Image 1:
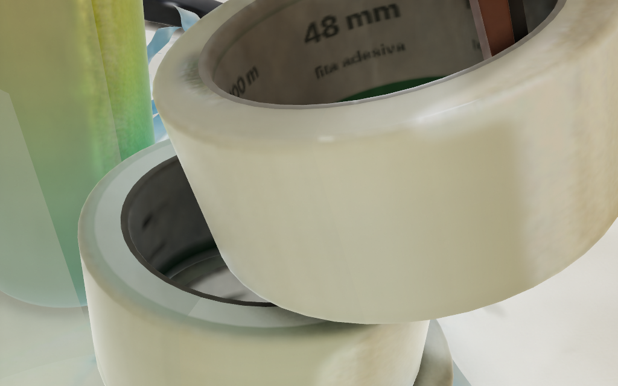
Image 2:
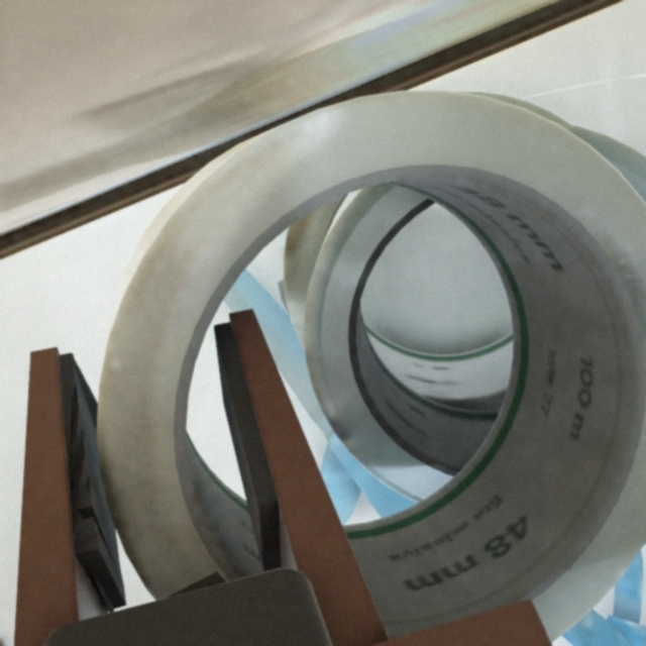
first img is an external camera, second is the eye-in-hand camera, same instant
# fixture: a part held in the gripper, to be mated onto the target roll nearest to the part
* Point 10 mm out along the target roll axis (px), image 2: (518, 349)
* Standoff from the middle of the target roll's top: 20.2 mm
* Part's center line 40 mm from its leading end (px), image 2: (414, 408)
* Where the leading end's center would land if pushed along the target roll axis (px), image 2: (354, 333)
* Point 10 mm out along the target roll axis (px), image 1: (267, 180)
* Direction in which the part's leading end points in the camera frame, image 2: [-0.24, -0.17, 0.96]
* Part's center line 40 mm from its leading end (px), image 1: (379, 37)
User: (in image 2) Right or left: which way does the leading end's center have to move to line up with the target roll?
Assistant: Right
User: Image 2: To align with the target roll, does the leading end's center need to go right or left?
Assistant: Right
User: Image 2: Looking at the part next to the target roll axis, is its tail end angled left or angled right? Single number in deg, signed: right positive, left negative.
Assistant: +19
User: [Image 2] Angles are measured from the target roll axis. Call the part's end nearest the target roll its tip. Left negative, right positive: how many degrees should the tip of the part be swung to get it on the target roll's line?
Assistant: 19°
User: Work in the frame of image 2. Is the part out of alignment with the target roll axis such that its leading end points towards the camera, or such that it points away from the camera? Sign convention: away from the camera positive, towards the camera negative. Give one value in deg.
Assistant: +1
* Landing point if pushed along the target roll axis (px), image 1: (399, 236)
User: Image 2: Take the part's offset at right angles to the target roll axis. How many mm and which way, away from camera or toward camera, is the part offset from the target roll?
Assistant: 10.4 mm toward the camera.
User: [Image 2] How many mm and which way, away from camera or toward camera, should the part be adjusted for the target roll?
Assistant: 10.4 mm away from the camera.
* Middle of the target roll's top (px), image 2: (511, 337)
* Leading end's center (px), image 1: (409, 175)
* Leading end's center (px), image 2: (352, 359)
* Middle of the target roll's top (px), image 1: (265, 209)
